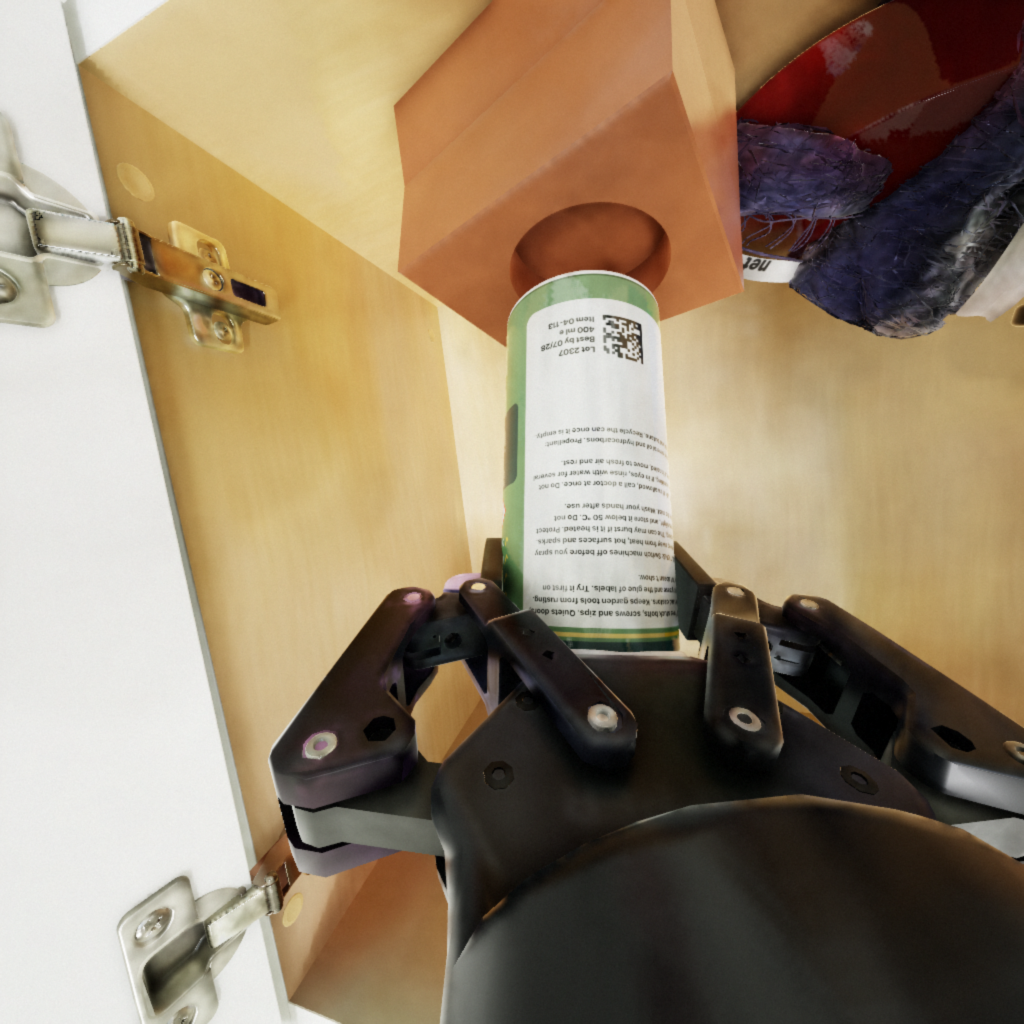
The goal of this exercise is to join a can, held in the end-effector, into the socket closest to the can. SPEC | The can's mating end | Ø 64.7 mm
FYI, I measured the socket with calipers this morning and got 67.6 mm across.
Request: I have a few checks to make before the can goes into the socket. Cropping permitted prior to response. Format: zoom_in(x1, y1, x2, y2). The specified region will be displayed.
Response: zoom_in(180, 50, 770, 640)
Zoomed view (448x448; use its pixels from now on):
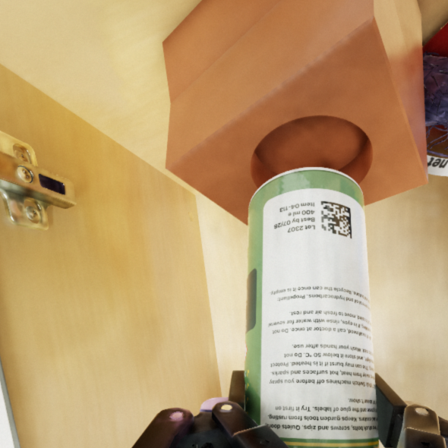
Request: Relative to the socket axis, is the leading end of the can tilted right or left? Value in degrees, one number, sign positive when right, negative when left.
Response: -1
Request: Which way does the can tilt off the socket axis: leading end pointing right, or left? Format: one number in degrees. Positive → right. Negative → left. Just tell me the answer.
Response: -1
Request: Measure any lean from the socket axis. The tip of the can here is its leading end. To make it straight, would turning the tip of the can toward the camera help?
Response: Yes
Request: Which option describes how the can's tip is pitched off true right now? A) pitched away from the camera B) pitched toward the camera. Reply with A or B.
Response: A
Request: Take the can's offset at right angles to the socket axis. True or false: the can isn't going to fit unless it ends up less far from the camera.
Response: True
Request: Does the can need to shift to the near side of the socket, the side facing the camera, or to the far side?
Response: near
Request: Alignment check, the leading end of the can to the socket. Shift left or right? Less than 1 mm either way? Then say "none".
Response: Right
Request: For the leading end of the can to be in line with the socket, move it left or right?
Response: Right
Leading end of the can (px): (304, 208)
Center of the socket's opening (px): (309, 169)
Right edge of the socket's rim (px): (371, 163)
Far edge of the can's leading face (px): (304, 239)
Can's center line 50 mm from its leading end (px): (305, 289)
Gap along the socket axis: 20.9 mm
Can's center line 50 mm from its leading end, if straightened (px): (303, 291)
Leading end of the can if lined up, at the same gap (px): (309, 202)
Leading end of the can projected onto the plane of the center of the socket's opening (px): (304, 176)
